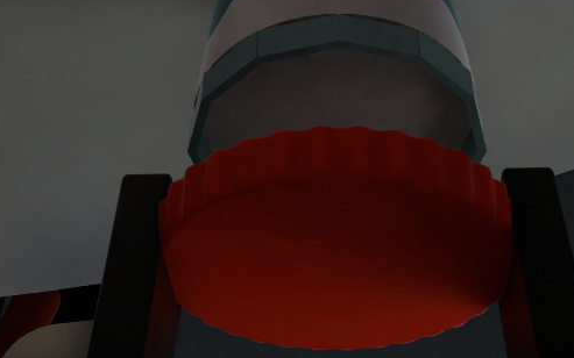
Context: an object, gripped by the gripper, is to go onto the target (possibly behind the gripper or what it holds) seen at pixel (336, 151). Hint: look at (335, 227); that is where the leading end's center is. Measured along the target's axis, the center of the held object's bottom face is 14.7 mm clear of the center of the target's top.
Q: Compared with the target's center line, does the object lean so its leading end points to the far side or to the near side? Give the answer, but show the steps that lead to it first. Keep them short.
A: If it were straight, the object would be seen about 52° from end-on
It's seen about 59° from end-on
Its tail end leans 59 - 52 = 7° to the far side, so its leading end points to the near side
Answer: Near side

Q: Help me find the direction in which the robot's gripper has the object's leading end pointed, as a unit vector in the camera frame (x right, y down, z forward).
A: [0.02, -0.81, 0.58]

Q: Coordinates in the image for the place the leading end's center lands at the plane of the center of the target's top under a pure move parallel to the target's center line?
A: (333, 153)

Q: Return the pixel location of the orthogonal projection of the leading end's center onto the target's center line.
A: (338, 226)

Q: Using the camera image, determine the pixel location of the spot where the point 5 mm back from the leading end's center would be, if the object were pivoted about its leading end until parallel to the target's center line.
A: (335, 255)
